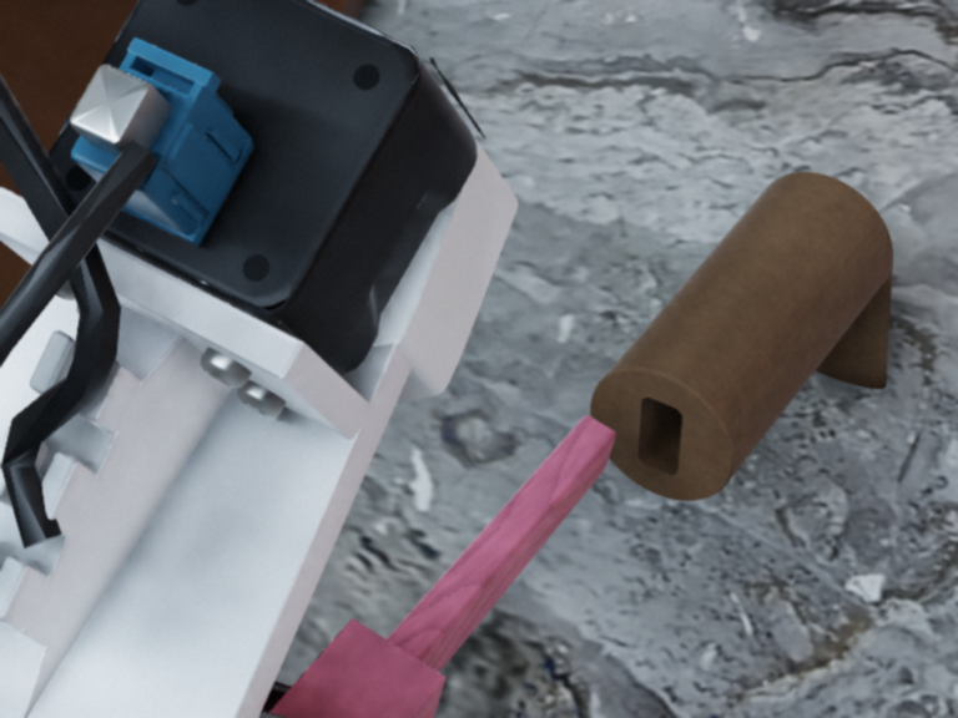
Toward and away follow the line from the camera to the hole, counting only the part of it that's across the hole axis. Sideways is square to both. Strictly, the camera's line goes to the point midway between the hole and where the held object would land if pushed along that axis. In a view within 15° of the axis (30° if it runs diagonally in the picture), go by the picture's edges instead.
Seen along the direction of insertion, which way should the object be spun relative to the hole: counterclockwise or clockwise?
It should be spun counterclockwise.

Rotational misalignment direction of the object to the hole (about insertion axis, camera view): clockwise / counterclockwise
clockwise

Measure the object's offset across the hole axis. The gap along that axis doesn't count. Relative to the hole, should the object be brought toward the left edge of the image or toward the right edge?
It should be brought toward the right edge.
